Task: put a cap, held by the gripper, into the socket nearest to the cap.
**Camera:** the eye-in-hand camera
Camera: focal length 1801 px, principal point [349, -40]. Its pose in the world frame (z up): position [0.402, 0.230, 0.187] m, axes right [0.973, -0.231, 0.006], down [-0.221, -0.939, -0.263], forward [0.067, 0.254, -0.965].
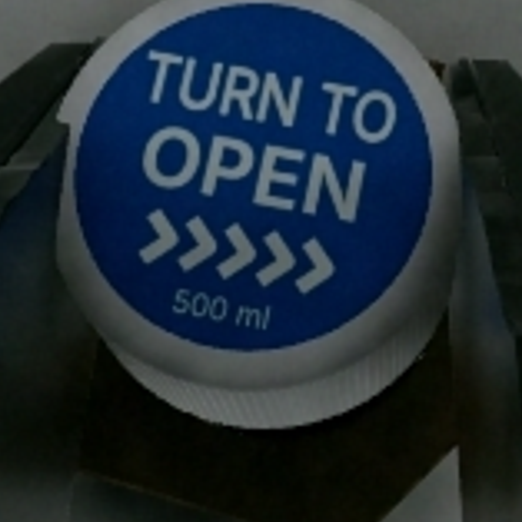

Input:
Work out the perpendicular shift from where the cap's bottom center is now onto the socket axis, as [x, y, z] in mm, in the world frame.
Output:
[0.0, 0.4, 0.0]
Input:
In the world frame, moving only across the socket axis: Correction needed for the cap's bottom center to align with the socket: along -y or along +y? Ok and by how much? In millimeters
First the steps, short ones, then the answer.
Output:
Move right ≈ -0.1 mm, along [0.97, -0.23, 0.00]
Move down in the image ≈ -0.4 mm, along [-0.23, -0.97, 0.00]
y: -0.1 × -0.23 + -0.4 × -0.97 = 0.4 mm
=> +y, 0.4 mm
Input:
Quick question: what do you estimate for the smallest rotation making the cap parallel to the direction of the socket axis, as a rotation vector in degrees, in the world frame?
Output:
[7, 0, 0]
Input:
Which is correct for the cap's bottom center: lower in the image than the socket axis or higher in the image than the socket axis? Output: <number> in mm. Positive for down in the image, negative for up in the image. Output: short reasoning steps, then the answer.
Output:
Bottom at [269, 233], socket at [279, 265]
Gap along the axis ≈ 29.4 mm
Pushed straight in, it lands at [280, 269]
Its miss has a component of 4.5 px down in the image
Scale that way ≈ 10.73 px/mm
Offset = 4.5 / 10.73 = 0.4 mm
=> 0.4
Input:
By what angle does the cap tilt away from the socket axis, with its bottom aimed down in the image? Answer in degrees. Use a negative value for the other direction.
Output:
7
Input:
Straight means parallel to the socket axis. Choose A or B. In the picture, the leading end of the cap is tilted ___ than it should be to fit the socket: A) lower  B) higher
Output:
A
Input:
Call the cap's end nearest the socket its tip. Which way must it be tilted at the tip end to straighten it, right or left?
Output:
left
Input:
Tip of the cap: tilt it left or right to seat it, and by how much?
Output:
Left by 2°
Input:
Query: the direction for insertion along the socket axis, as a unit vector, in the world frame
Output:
[0.00, 0.00, -1.00]
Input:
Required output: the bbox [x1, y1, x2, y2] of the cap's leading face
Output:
[78, 52, 460, 429]
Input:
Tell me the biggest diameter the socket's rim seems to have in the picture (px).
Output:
339 px
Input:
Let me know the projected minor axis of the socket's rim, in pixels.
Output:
333 px
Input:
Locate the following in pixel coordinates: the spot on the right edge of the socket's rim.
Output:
[447, 265]
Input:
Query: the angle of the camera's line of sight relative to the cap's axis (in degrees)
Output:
14°
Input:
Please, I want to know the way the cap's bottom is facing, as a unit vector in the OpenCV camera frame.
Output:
[0.02, 0.38, 0.93]
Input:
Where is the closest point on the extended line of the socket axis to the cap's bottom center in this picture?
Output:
[268, 227]
